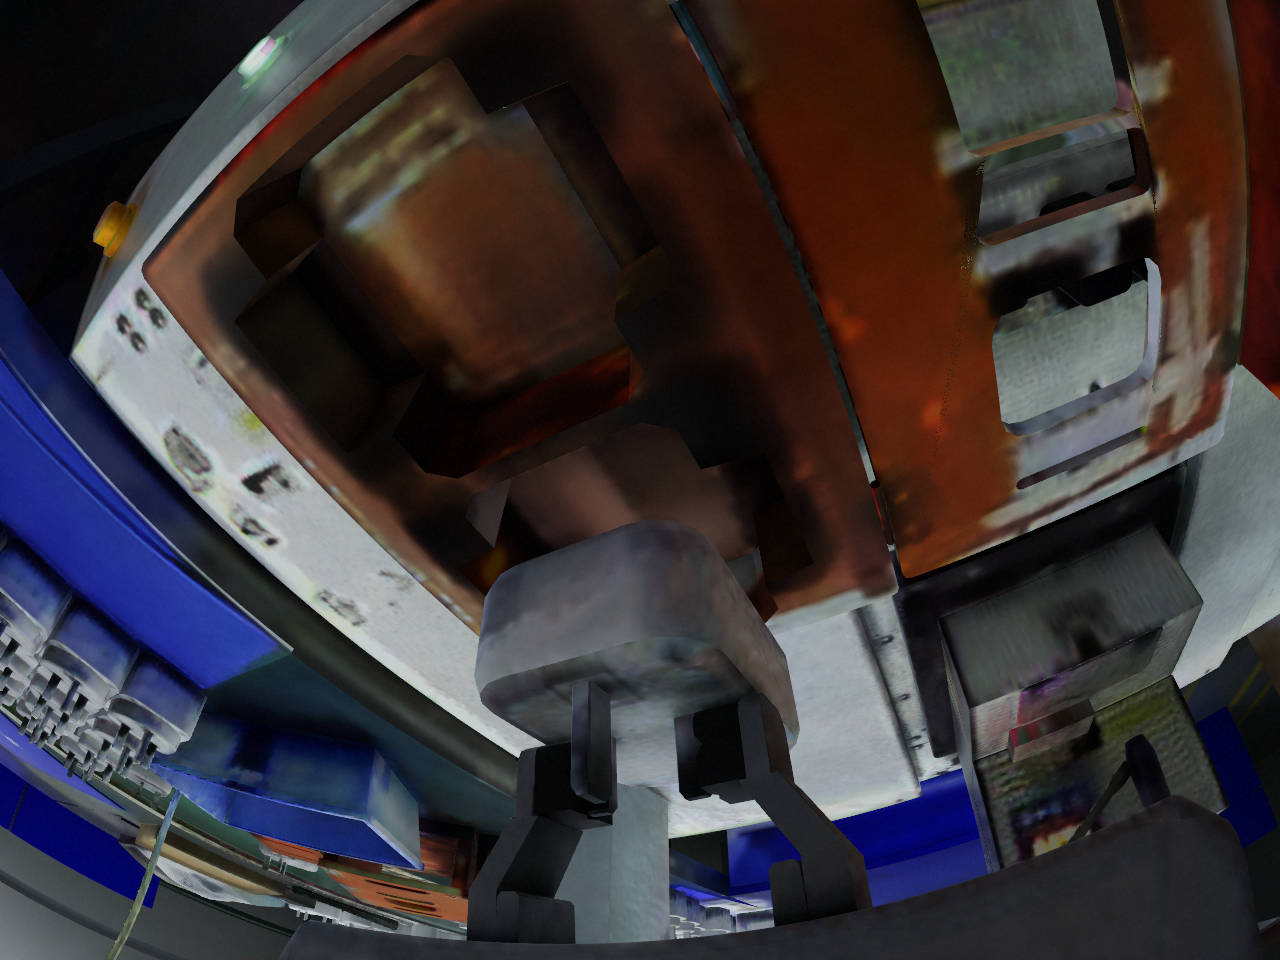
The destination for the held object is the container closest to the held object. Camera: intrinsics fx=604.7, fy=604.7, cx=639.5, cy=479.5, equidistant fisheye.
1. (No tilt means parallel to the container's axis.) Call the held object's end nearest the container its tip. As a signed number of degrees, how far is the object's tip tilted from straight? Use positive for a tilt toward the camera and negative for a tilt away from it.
+3°
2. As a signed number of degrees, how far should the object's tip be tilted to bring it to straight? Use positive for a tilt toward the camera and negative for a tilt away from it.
-3°
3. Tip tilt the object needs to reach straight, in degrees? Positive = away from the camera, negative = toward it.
+3°
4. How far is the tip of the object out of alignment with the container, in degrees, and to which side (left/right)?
3 degrees, left
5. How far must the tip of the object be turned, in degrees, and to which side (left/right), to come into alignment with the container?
3 degrees, right
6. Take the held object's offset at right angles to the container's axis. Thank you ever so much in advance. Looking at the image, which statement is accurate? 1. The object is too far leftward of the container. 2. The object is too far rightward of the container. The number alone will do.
2
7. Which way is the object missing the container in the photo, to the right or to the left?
It's missing it to the right.
